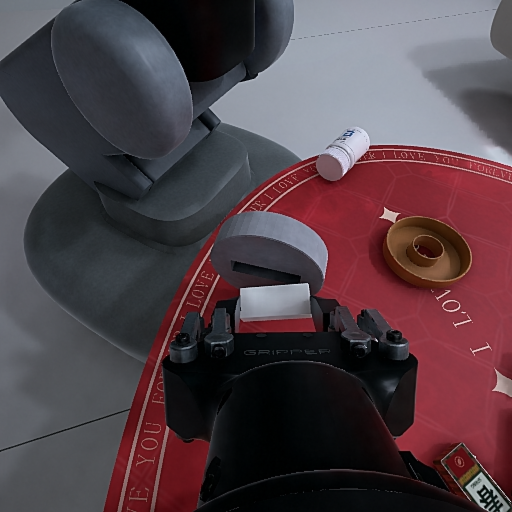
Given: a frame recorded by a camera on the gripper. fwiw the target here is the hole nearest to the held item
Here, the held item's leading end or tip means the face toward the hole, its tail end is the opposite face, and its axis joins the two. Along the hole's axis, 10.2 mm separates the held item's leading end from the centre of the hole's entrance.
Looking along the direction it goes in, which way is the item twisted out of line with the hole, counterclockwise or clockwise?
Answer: It's twisted 10.4° counterclockwise out of line.
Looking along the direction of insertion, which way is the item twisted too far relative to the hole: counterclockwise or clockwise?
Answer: counterclockwise
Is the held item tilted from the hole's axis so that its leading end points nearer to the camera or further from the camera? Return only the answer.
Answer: nearer
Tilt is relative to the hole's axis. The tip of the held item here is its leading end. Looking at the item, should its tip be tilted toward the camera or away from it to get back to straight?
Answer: away
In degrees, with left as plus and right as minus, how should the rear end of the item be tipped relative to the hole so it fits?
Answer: +16.0°
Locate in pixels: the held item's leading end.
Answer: (274, 287)
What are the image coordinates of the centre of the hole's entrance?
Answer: (265, 273)
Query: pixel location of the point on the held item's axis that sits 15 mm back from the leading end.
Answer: (275, 307)
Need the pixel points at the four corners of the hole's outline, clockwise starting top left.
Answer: (230, 260), (301, 276), (299, 285), (231, 270)
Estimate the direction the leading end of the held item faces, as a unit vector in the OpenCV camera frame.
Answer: [-0.01, -0.91, 0.42]
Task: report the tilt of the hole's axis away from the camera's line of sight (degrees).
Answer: 59.6°
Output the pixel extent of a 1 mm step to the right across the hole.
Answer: 1.3
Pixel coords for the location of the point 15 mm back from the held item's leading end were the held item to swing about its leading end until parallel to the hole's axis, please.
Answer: (269, 305)
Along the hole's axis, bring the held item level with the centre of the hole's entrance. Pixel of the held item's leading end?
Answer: (277, 276)
